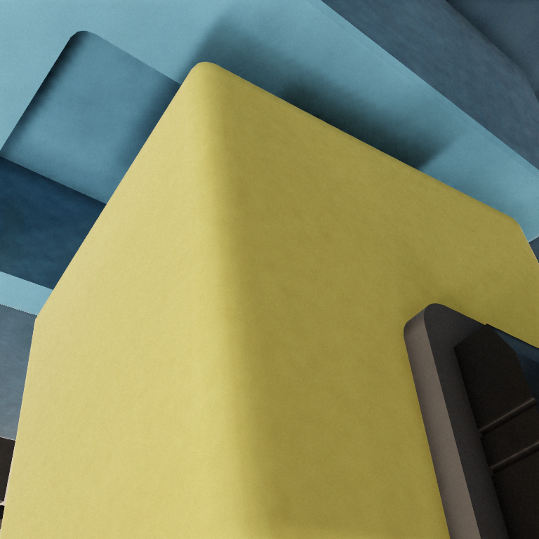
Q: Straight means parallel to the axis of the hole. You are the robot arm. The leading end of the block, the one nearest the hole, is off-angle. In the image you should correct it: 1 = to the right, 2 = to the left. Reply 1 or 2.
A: 1

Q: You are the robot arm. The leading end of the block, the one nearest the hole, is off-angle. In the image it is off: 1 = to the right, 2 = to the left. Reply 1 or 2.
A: 2

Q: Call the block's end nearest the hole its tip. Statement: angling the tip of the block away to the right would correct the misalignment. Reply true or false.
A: true

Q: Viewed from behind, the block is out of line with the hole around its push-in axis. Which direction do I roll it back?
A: Clockwise

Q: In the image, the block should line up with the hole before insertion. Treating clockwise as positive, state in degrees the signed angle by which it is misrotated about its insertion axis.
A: -5°

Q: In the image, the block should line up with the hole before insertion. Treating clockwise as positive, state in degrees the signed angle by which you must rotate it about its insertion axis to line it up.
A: +5°

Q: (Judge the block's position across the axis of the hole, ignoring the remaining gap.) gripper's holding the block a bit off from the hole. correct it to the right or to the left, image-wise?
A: to the left

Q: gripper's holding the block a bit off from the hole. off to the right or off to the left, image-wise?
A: to the right

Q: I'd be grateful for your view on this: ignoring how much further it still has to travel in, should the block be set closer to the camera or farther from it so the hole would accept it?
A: farther

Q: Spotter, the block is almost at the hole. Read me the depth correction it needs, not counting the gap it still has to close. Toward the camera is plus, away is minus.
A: -9.2 mm

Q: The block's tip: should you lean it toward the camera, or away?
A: toward

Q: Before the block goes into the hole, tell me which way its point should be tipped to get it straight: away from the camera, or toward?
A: Toward
